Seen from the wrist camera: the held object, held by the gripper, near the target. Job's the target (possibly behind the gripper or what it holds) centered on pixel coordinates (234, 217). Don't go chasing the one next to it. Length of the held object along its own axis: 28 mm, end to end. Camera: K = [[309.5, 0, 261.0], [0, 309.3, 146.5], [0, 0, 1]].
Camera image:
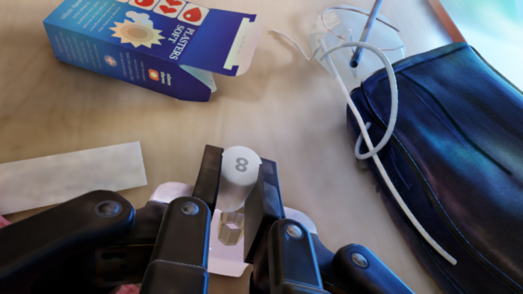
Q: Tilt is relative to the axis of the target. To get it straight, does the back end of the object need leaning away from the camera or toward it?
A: Toward the camera
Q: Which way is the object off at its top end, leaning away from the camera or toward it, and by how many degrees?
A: Away from the camera, 2°
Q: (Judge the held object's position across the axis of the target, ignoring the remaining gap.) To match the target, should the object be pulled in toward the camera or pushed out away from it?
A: Pulled in
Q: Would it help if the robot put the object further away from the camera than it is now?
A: No
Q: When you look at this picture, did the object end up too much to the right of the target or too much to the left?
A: left
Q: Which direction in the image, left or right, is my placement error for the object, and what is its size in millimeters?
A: Left, 6 mm
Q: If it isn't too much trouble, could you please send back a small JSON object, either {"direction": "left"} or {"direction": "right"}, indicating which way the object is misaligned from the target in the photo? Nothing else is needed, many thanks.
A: {"direction": "left"}
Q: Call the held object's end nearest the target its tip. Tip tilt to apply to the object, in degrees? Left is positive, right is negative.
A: -6°
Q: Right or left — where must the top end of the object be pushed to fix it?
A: It must be pushed to the left.
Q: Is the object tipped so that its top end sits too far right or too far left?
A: right
